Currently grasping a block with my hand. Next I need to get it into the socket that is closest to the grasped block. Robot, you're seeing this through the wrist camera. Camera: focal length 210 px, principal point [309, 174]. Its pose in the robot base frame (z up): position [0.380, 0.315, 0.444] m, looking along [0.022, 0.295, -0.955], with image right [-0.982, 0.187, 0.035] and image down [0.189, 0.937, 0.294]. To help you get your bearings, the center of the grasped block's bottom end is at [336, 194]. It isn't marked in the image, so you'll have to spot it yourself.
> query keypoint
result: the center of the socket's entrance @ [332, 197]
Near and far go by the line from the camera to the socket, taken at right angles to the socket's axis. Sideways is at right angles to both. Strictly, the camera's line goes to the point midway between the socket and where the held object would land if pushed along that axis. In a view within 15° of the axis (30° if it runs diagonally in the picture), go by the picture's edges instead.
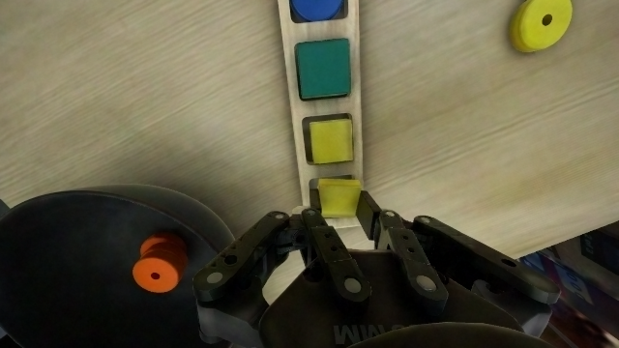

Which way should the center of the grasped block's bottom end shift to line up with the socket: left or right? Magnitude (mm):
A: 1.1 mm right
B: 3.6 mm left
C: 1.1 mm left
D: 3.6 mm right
B
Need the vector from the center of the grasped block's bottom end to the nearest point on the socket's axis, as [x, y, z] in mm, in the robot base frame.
[2.6, 5.5, 0.0]
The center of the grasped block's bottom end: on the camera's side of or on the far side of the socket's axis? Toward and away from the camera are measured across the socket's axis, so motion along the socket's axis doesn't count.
Camera's side
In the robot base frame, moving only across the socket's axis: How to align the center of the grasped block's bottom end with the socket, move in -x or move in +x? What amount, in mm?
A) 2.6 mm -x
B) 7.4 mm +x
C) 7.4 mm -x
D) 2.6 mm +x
D
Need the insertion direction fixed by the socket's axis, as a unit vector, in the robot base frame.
[0.00, 0.00, -1.00]
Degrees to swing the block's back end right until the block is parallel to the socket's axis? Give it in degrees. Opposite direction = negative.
6.0
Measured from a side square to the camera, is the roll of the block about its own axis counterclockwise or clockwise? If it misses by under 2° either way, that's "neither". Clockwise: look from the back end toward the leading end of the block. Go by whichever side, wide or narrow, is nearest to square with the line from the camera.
Clockwise
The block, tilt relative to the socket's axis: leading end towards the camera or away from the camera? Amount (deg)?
Towards, 13.4°
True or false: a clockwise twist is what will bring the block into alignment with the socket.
False
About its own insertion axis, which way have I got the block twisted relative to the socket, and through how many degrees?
Clockwise, through 8.9 degrees.
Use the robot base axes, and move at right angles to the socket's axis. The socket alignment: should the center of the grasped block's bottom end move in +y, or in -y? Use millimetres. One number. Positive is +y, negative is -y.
5.5
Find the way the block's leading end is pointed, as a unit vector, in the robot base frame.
[-0.06, -0.25, -0.97]
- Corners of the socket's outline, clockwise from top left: [308, 179], [354, 174], [356, 215], [312, 220]
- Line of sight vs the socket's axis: 25.0°
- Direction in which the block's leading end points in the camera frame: [-0.02, -0.53, 0.85]
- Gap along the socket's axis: 6.9 mm
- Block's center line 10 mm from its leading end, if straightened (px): [338, 199]
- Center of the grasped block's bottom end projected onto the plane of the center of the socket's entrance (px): [334, 191]
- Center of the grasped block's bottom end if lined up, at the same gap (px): [334, 201]
